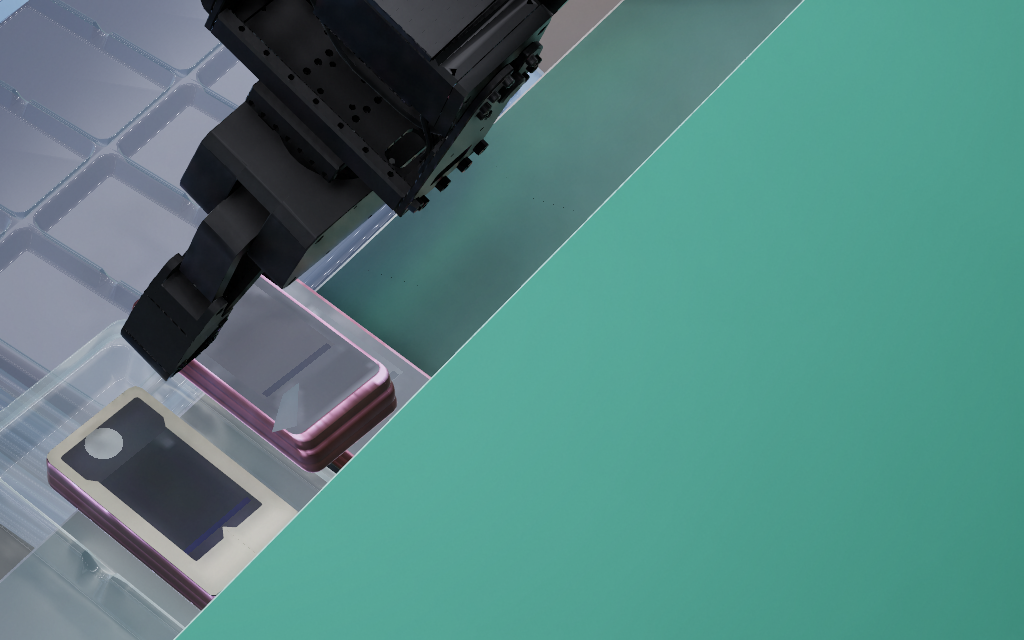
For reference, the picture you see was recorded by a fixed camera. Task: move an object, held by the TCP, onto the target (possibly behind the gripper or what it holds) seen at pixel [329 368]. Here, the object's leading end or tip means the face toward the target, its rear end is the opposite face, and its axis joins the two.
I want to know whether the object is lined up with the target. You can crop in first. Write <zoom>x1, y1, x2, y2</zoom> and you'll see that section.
<zoom>0, 30, 610, 640</zoom>
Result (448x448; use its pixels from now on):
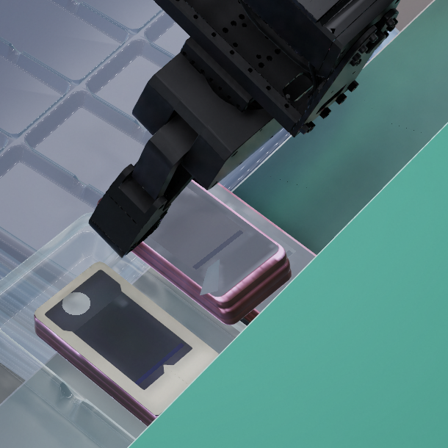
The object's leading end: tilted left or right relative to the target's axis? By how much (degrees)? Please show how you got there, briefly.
Leading end at (194, 249)
10 mm back along its center line: (193, 237)
If it were straight, that would be at (194, 238)
The difference has a component of 0.3 px left
At about 1.81 px/mm, that's 0.3 / 1.81 = 0.2 mm
Its rear end leans asin(0.2 / 10) = 1° that way, so its leading end points right
Answer: Right, 1 degree
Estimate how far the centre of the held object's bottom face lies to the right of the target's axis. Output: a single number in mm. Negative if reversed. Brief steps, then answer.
Leading end at (194, 249), target at (242, 248)
Gap along the axis ≈ 2.5 mm
Pushed straight on, it lands at (194, 251)
Its miss has a component of 47.9 px left
Scale that way ≈ 1.79 px/mm
Offset = 47.9 / 1.79 = 26.8 mm
Answer: -26.8
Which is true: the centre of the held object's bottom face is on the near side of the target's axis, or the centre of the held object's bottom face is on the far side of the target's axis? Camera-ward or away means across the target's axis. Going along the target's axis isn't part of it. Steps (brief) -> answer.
Leading end at (194, 249), target at (242, 248)
Gap along the axis ≈ 2.5 mm
Pushed straight on, it lands at (194, 251)
Its miss has a component of 4.6 px to the near side
Scale that way ≈ 1.42 px/mm
Offset = 4.6 / 1.42 = 3.2 mm
Answer: Near side
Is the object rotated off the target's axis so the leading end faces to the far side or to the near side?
Near side
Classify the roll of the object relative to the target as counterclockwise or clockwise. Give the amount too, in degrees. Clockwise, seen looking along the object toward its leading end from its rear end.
0 degrees
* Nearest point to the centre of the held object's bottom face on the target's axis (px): (242, 245)
